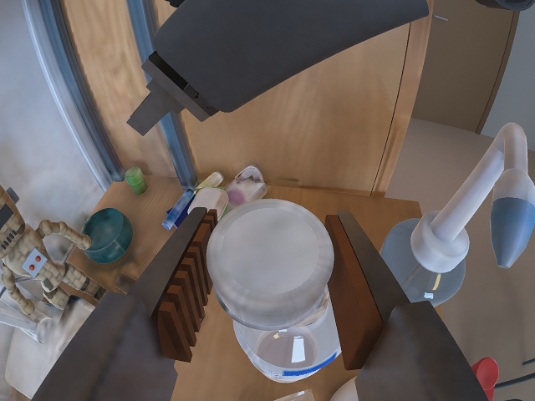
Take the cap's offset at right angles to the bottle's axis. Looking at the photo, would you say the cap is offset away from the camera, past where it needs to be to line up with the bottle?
No
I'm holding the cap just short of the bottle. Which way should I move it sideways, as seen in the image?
Right.
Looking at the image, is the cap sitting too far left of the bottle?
Yes
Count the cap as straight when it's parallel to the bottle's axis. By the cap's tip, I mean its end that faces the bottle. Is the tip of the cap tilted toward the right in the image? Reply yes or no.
no
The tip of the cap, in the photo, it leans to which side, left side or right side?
left
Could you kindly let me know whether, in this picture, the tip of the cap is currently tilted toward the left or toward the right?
The tip is tilted toward the left.
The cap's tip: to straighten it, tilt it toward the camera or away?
Toward, by 4°.
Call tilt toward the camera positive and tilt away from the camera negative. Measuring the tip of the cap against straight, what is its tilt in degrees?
-4°
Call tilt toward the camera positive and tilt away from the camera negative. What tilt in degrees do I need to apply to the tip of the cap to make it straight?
+4°
